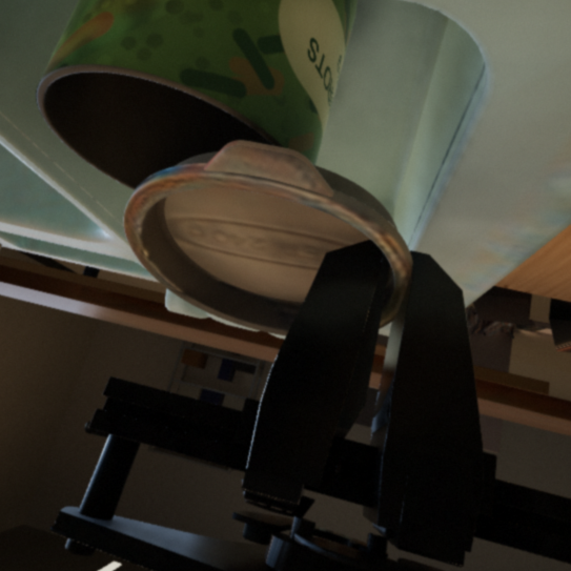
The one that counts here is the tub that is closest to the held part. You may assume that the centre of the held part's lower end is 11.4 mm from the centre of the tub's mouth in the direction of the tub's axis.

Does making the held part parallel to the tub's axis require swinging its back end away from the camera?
yes
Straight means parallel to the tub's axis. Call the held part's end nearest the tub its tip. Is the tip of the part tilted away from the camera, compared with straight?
Yes
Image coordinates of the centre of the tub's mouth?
(179, 163)
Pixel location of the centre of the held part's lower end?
(276, 238)
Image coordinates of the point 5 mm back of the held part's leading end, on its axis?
(271, 256)
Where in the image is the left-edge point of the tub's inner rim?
(47, 116)
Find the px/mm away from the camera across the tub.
1.8
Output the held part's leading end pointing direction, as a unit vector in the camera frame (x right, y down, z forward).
[0.21, -0.83, 0.52]
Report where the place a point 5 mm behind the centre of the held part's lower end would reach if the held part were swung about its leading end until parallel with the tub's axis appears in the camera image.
(270, 258)
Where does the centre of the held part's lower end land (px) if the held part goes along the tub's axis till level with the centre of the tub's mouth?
(288, 195)
